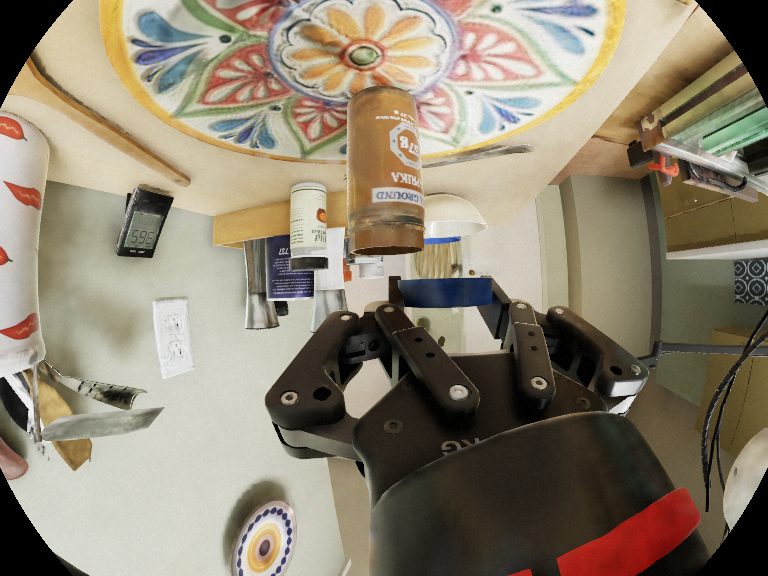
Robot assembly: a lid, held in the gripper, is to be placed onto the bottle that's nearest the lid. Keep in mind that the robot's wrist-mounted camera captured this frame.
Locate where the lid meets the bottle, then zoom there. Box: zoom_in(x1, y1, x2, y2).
zoom_in(250, 50, 630, 430)
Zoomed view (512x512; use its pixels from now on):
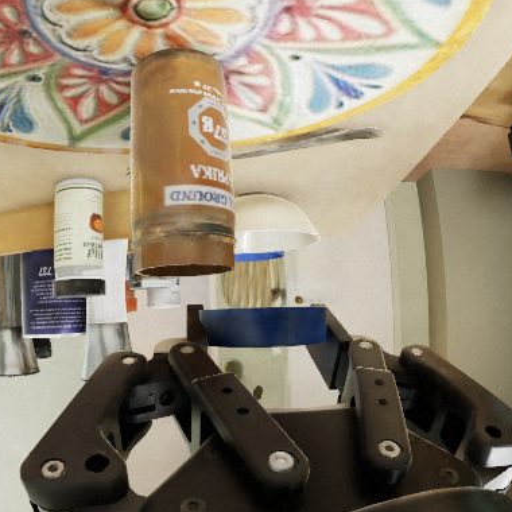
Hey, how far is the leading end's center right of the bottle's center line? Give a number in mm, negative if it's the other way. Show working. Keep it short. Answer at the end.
Leading end at (262, 308), bottle at (185, 271)
Gap along the axis ≈ 17.6 mm
Pushed straight on, it lands at (260, 264)
Its miss has a component of 75.7 px right
Scale that way ≈ 2.39 px/mm
Offset = 75.7 / 2.39 = 31.7 mm
So: +31.7
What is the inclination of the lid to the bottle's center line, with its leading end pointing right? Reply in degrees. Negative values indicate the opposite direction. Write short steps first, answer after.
Leading end at (262, 308)
10 mm back along its center line: (263, 333)
If it were straight, that would be at (263, 333)
The difference has a component of 0.2 px left
At about 2.49 px/mm, that's 0.2 / 2.49 = 0.1 mm
Its tail end leans asin(0.1 / 10) = 1° that way, so its leading end points right
So: +1
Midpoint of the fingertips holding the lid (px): (254, 321)
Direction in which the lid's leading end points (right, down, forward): [-0.03, -1.00, -0.01]
